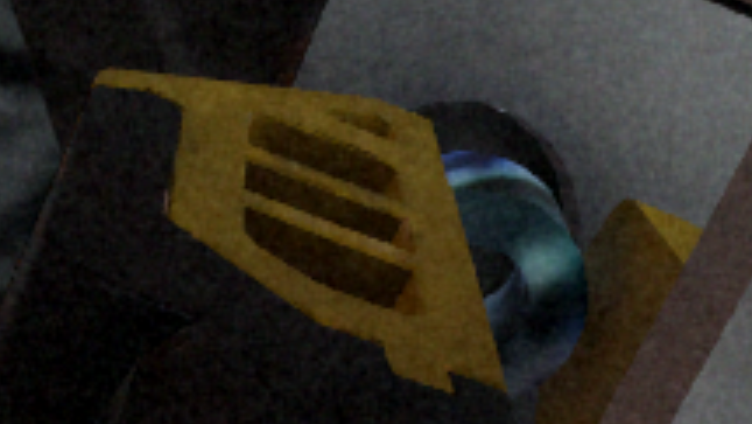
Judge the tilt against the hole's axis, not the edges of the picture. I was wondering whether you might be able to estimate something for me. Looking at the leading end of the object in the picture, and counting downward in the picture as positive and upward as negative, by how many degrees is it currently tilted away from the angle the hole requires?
-10°
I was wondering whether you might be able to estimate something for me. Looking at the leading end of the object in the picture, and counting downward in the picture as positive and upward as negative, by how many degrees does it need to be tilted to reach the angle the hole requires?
+10°
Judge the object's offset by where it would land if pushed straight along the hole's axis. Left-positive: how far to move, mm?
-2.1 mm
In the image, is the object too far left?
Yes
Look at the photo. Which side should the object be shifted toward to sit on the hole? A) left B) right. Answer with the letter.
B
